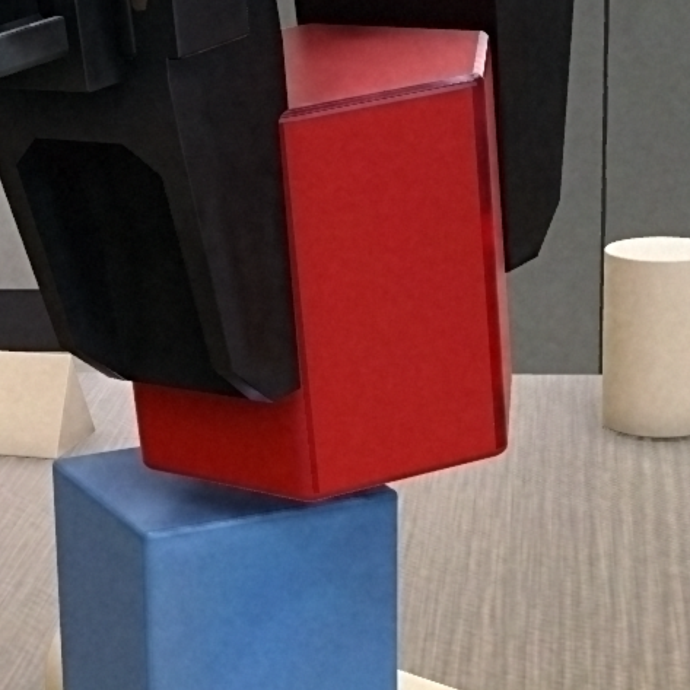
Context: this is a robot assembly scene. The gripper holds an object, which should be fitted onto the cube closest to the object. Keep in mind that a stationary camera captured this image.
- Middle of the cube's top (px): [220, 472]
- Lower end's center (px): [332, 424]
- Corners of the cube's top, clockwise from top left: [47, 458], [286, 420], [403, 486], [143, 532]
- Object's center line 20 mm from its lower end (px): [316, 251]
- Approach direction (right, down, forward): [0.03, 0.95, 0.30]
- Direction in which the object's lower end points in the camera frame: [0.10, 0.93, 0.37]
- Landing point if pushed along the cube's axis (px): [333, 471]

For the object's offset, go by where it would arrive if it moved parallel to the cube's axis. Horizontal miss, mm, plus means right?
12.7 mm

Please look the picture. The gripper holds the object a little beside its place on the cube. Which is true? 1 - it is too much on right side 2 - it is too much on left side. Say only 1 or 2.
1

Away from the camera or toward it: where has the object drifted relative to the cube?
Toward it

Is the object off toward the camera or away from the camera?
toward the camera

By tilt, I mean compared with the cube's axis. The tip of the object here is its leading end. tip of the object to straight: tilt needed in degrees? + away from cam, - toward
-4°

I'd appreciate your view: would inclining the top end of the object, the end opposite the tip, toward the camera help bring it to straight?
No

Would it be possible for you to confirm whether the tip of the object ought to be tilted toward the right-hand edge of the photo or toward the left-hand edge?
It ought to be tilted toward the left-hand edge.

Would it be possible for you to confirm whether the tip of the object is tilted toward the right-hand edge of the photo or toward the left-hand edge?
It is tilted toward the right-hand edge.
